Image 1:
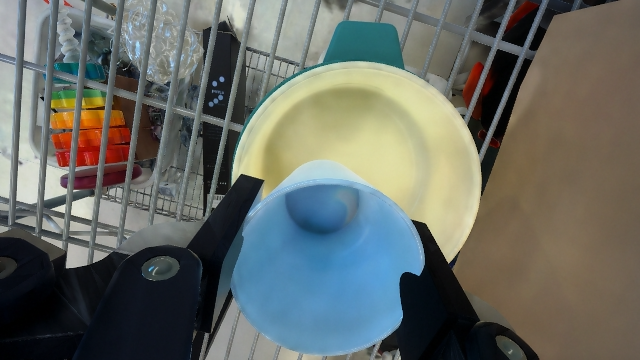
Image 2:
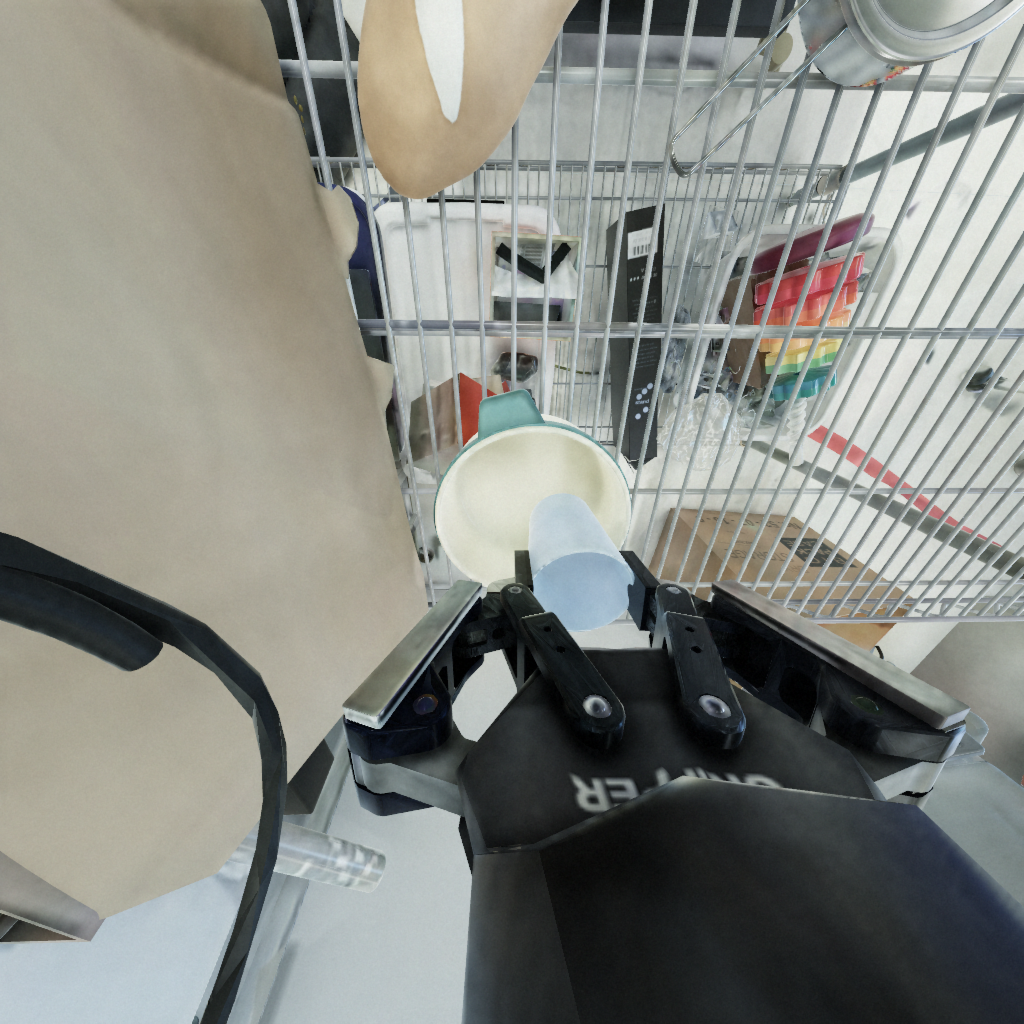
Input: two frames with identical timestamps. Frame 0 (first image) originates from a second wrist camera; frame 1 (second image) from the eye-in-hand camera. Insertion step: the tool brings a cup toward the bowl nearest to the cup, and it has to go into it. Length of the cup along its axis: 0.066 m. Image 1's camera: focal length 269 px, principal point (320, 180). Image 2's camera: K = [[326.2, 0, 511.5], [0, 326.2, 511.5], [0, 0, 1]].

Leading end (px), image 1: (322, 198)
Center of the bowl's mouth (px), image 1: (356, 195)
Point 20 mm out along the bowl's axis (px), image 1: (363, 209)
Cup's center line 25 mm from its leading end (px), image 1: (323, 216)
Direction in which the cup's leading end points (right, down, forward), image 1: [-0.01, -0.22, 0.97]
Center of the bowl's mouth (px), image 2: (533, 525)
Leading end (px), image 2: (560, 519)
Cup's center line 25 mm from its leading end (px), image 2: (566, 542)
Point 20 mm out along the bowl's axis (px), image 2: (536, 543)
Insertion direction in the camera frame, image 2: [-0.02, -0.49, 0.87]
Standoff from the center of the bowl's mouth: 2.1 mm
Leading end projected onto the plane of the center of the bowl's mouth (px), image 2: (559, 518)
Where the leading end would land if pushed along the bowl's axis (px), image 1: (322, 196)
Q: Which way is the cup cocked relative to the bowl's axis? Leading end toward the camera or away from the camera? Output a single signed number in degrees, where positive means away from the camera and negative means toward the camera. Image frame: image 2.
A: 0
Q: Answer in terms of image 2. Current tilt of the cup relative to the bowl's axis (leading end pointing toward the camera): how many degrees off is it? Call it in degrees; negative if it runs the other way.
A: 0
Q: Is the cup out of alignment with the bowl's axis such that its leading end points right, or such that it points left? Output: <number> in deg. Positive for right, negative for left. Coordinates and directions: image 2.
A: 0
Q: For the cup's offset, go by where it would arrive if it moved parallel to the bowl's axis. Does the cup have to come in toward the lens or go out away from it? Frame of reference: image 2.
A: out
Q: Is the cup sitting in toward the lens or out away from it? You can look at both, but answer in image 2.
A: in
